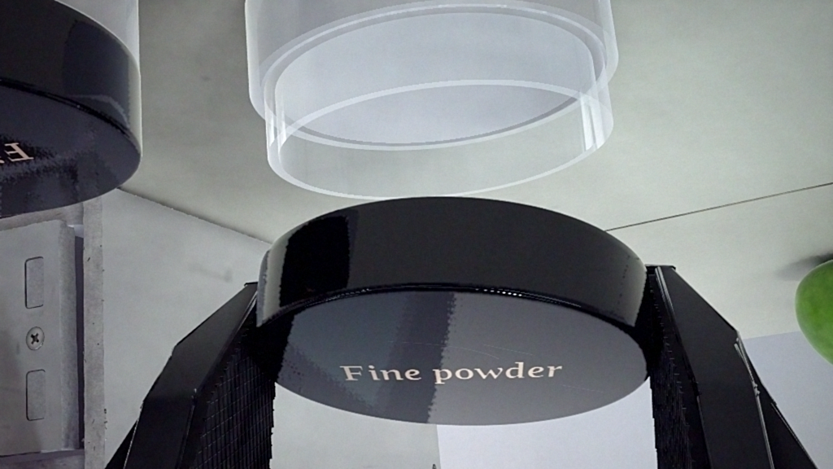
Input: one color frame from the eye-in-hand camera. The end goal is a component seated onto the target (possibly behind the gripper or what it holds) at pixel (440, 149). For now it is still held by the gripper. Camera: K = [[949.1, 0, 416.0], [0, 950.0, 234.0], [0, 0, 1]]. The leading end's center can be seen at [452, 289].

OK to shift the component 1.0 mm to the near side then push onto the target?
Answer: Not yet. Swing the component's back end 7.1° right and 13.7° to the far side, pivoting on its leading end. Then make that move, and guide it straight on.

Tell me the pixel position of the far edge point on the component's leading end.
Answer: [454, 356]

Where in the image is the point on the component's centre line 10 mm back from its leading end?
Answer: [450, 359]

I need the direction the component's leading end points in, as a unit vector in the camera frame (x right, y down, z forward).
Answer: [0.05, -0.89, 0.46]

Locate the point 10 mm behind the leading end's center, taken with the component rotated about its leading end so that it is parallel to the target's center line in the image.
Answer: [460, 363]

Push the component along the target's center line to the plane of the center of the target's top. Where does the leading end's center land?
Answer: [438, 152]

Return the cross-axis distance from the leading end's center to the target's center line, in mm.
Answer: 1.1 mm
